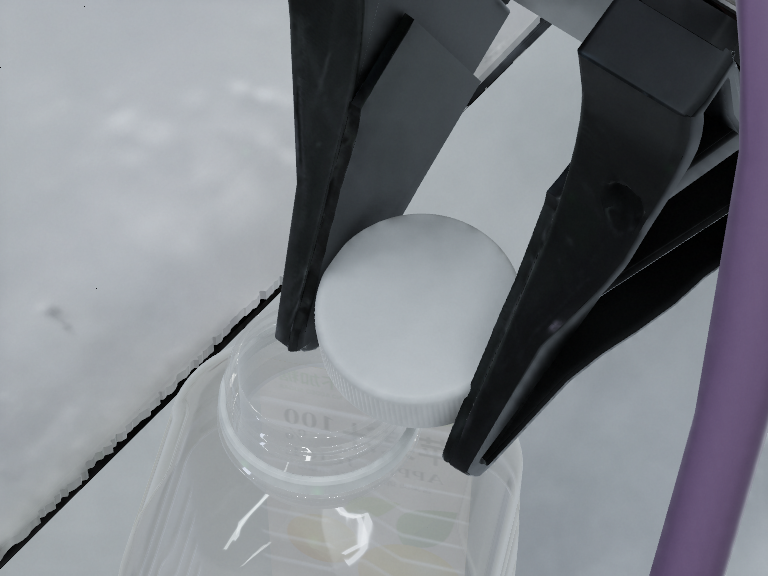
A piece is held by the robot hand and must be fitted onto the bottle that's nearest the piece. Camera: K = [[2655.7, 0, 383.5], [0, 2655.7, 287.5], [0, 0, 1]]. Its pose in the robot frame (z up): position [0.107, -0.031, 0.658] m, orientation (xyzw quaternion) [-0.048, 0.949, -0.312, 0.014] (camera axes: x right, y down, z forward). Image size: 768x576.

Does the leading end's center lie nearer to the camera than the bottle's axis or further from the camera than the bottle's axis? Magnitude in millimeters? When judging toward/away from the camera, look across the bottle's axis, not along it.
nearer, 7.3 mm
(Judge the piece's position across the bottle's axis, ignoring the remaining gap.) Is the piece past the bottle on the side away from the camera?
No
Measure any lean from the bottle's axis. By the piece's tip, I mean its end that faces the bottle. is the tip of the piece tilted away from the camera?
yes
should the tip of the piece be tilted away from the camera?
no
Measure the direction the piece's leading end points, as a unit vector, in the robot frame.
[-0.06, -0.21, -0.98]
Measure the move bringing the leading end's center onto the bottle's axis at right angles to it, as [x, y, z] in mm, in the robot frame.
[20.7, -5.2, 0.0]
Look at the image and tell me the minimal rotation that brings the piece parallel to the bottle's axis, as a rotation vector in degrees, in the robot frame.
[12, -3, 0]
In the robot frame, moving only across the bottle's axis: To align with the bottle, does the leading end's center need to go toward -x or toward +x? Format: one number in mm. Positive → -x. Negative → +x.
-20.7
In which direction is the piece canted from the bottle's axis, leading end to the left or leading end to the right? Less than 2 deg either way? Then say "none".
right
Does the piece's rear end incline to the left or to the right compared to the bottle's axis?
left
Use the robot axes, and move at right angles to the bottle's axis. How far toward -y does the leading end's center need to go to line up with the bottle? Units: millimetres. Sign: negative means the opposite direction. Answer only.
5.2
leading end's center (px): (422, 331)
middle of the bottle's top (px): (318, 364)
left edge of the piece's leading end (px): (319, 335)
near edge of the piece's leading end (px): (425, 428)
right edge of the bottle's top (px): (407, 364)
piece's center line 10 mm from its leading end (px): (419, 310)
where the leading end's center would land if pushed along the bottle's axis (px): (420, 394)
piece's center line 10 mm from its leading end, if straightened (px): (423, 300)
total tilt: 13 deg
